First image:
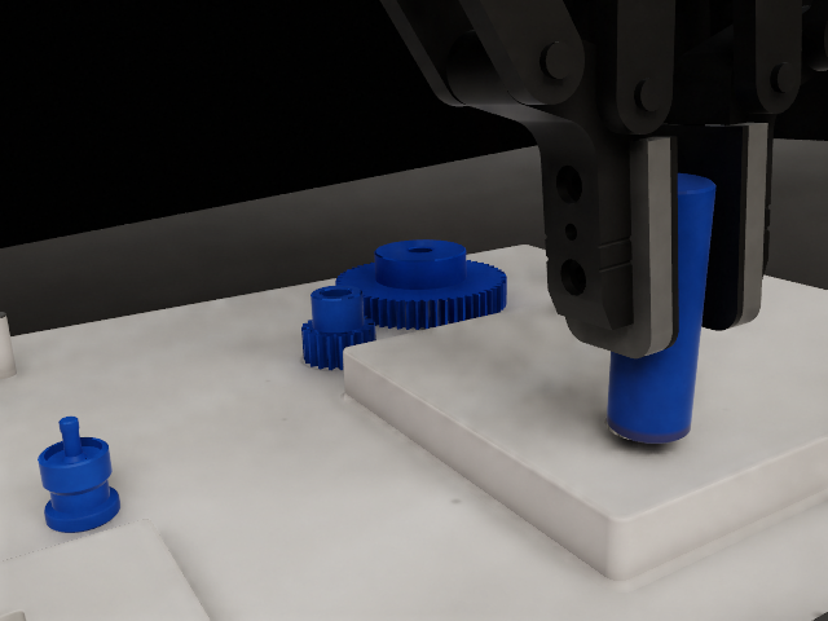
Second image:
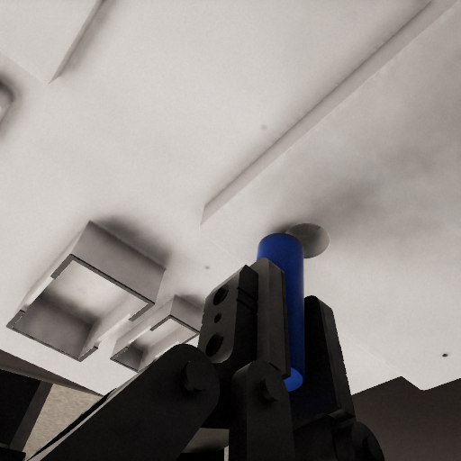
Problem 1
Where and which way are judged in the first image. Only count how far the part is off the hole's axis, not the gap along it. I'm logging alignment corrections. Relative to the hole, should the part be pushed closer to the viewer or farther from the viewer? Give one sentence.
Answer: It should be pushed farther from the viewer.
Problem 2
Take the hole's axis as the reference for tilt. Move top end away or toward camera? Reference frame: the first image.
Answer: away
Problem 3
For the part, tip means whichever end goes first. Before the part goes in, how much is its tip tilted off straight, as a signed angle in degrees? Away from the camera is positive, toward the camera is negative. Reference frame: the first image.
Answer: +4°
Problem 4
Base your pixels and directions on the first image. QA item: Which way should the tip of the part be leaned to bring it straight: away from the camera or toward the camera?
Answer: The tip should be leaned 4° toward the camera.
